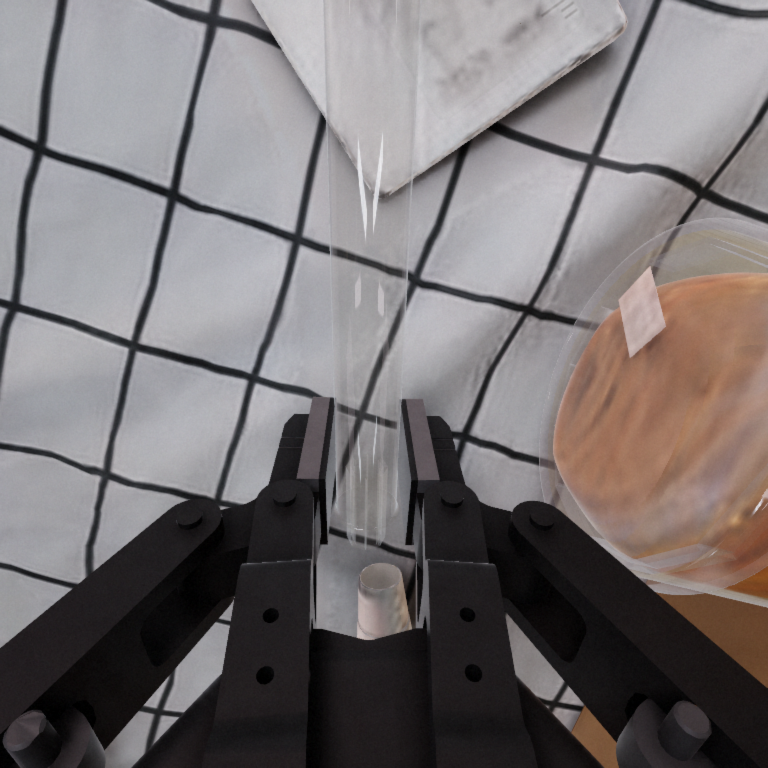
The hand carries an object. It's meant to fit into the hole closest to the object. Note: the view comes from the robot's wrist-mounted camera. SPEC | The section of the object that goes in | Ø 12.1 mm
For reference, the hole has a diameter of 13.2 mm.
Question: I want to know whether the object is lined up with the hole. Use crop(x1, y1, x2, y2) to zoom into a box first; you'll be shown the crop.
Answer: crop(240, 350, 490, 600)
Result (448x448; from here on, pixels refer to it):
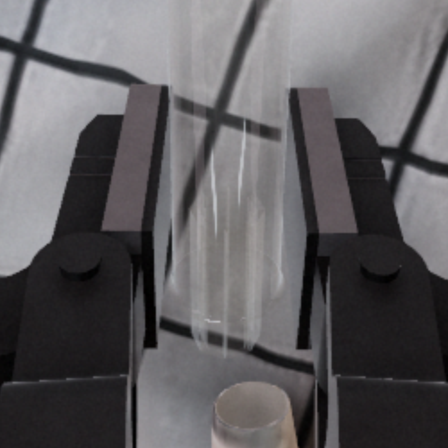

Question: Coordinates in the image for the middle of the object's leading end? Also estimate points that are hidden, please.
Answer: [225, 332]

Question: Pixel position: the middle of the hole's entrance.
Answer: [251, 404]

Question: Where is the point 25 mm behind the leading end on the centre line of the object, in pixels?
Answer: [227, 228]

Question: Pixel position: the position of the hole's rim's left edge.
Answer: [216, 408]

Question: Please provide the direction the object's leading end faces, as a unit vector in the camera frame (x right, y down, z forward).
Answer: [-0.03, 0.88, 0.48]

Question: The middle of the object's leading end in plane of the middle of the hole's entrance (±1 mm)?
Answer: no

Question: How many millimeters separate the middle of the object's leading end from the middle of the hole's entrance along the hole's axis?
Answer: 14.2 mm

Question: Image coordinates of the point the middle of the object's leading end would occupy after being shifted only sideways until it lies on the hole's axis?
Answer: [245, 339]

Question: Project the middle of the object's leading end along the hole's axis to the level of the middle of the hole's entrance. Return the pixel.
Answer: [231, 396]

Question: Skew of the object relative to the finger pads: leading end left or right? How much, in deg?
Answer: 1° right

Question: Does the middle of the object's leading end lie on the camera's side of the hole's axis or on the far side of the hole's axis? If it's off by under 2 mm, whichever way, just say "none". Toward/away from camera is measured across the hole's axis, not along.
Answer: far side

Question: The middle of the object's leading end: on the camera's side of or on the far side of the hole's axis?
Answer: far side

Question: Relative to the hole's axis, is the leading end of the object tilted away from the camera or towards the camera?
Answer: away

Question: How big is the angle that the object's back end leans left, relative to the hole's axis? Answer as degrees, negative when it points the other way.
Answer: -4

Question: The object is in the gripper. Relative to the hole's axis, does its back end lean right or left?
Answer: right
